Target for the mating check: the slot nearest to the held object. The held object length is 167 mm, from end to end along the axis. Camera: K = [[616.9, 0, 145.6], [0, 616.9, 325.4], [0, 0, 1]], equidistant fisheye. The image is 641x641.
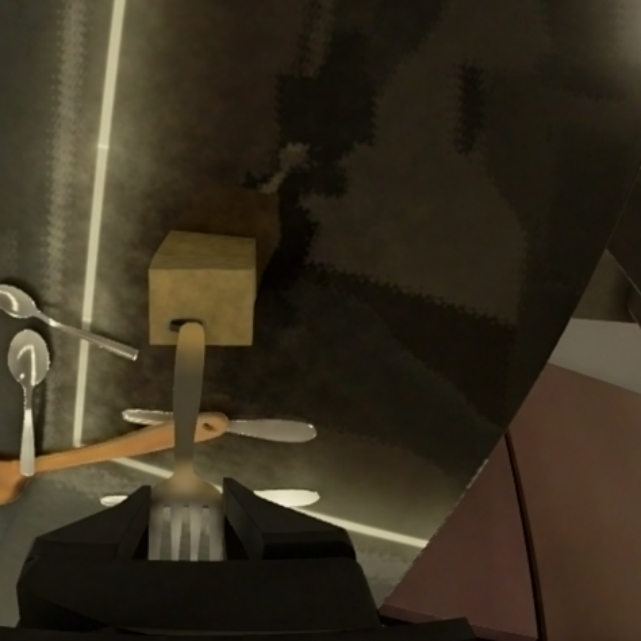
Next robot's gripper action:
Swing the held object's rear end 13° toward the viewer, pivoting on its leading end. Move the held object 3.0 mm to the left and 3.2 mm away from the viewer. Then guide it straight in.
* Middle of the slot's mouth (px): (186, 325)
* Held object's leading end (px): (192, 323)
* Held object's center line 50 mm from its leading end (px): (190, 380)
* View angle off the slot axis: 18°
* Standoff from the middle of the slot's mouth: 5.2 mm
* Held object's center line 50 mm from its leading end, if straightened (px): (190, 358)
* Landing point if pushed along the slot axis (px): (192, 320)
